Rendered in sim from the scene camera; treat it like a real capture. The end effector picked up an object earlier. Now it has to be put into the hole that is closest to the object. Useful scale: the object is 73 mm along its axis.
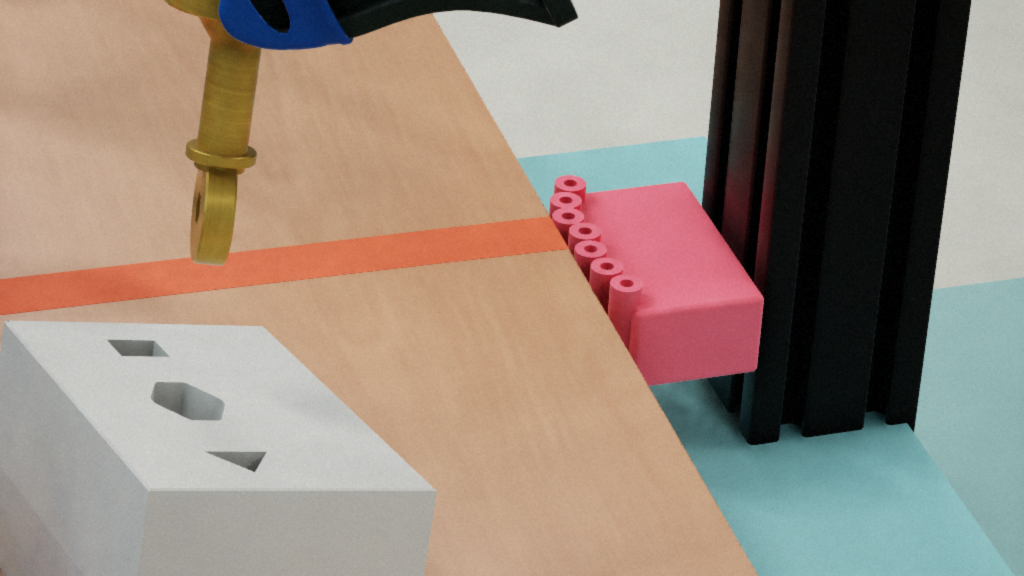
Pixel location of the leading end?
(206, 262)
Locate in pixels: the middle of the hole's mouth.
(187, 401)
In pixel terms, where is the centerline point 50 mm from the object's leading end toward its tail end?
(232, 73)
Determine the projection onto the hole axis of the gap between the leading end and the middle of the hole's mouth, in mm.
34.2 mm
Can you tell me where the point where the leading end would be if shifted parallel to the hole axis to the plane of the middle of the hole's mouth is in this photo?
(189, 388)
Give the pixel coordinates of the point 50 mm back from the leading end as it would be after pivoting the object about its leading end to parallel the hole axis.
(232, 72)
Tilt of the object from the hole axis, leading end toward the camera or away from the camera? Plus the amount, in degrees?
away, 0.7 degrees
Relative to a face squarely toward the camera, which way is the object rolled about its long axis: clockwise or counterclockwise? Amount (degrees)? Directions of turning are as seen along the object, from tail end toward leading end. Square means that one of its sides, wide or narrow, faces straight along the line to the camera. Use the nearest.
counterclockwise, 6.9 degrees
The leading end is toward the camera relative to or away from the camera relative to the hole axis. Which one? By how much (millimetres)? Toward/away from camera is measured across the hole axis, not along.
away, 10.7 mm
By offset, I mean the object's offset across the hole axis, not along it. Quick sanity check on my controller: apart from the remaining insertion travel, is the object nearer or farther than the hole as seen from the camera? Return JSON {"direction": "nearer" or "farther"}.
{"direction": "farther"}
